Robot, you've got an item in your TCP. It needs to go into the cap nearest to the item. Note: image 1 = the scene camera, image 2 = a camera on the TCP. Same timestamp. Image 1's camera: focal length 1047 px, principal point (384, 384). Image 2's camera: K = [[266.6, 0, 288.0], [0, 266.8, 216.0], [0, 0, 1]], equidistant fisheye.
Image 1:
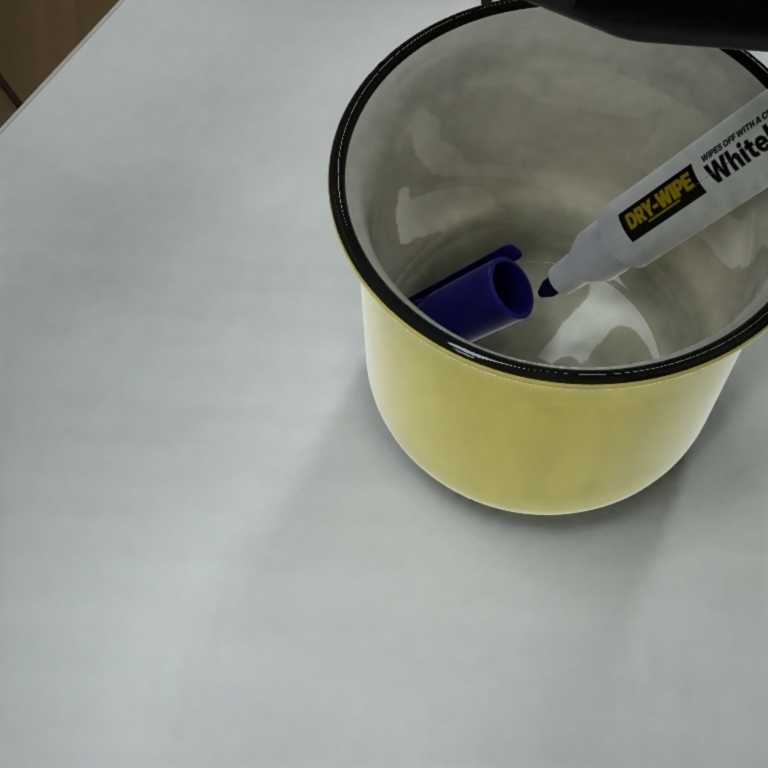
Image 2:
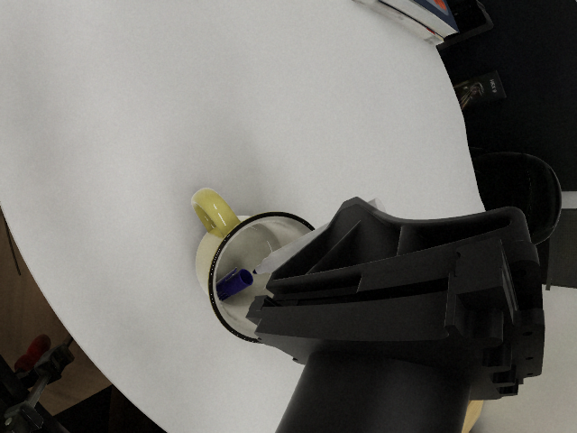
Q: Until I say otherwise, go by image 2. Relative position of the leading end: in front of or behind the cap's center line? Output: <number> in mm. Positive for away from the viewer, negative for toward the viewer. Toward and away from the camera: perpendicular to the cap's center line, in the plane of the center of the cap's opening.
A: 4.4
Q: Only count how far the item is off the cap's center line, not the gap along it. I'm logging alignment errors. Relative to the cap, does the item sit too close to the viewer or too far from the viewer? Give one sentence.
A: It sits too far from the viewer.
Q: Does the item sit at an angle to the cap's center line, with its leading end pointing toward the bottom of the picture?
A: No
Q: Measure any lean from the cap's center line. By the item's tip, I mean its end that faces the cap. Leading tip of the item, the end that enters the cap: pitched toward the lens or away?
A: Away
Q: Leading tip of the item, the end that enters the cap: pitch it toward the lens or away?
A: Toward the lens
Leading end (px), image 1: (539, 294)
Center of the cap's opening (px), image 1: (512, 287)
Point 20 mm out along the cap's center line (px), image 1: (579, 254)
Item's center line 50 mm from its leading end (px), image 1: (702, 182)
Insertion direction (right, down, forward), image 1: [-0.66, 0.30, 0.68]
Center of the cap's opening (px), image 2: (246, 277)
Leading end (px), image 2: (253, 272)
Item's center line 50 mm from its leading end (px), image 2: (294, 252)
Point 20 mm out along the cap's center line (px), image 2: (261, 266)
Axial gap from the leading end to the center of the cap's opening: 5.4 mm
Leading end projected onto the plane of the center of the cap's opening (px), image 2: (249, 275)
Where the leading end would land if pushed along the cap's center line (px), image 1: (522, 302)
